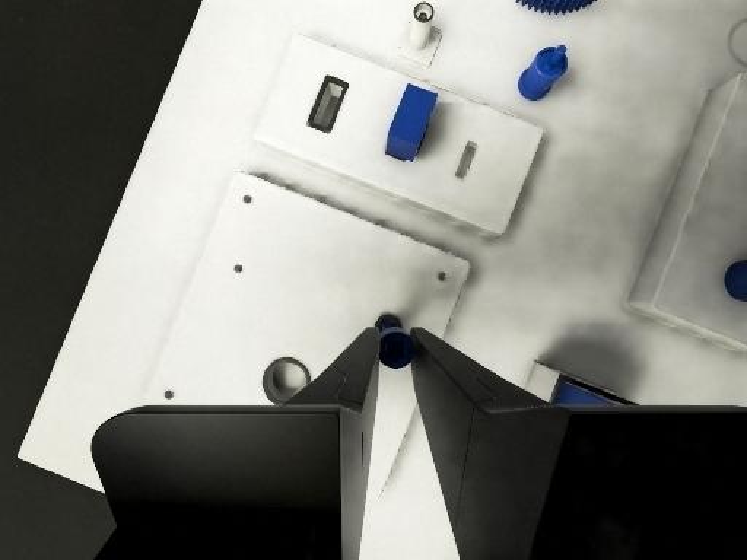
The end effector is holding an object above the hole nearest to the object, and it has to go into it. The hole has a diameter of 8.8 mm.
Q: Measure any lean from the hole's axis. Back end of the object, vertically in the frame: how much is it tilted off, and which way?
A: 4°, down
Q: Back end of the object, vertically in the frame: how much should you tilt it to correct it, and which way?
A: 4°, up
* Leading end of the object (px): [390, 330]
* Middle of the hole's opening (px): [388, 328]
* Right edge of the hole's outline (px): [398, 328]
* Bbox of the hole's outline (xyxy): [378, 318, 398, 338]
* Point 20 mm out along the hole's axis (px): [390, 336]
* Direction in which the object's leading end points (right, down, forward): [-0.01, -0.06, 1.00]
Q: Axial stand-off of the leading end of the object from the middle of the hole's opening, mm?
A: Can't tell exactly from nearly end-on: about 0 to 5 mm. A side view would settle it.
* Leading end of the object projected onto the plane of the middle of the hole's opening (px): [390, 330]
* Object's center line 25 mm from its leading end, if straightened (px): [393, 342]
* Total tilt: 5°
